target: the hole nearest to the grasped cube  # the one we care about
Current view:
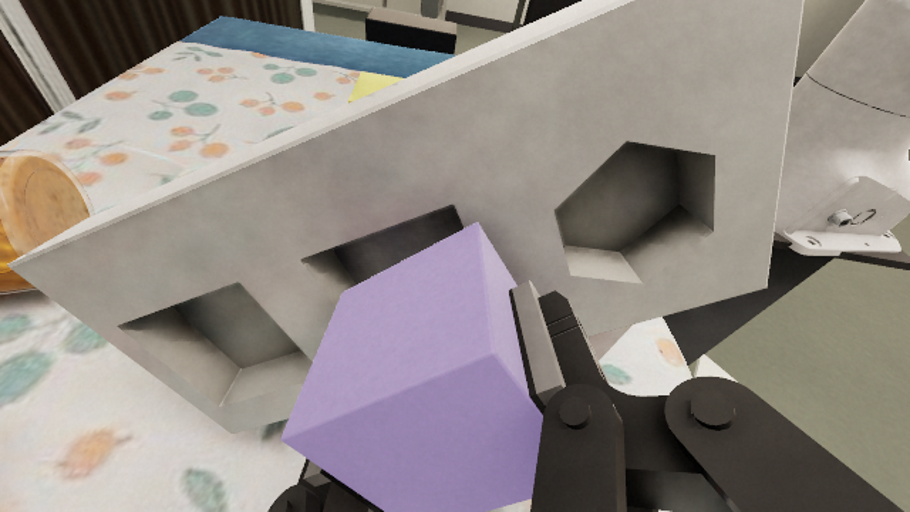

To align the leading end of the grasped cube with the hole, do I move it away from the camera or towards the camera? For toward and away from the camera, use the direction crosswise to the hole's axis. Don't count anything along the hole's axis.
towards
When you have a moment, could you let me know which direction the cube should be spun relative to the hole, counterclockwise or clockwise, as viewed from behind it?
Clockwise
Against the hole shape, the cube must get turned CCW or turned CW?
CW
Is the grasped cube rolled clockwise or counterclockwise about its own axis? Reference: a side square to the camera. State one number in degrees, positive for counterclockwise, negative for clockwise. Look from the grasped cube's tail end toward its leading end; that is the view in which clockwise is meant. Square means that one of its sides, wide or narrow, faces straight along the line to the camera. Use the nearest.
32
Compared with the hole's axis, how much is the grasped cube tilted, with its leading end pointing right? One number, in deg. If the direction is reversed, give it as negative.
1
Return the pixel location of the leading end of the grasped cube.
(447, 312)
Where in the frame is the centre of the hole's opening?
(409, 294)
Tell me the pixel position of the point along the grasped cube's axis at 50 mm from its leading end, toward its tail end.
(445, 462)
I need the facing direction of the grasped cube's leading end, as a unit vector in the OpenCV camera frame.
[-0.01, -0.53, 0.85]
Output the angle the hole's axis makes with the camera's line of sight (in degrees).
40°
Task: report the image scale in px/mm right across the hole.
3.0
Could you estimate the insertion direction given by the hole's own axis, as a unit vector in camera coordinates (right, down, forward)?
[-0.03, -0.56, 0.83]
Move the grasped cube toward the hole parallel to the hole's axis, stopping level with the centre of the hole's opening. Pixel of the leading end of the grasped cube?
(447, 307)
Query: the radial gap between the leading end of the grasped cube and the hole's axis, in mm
14.0 mm
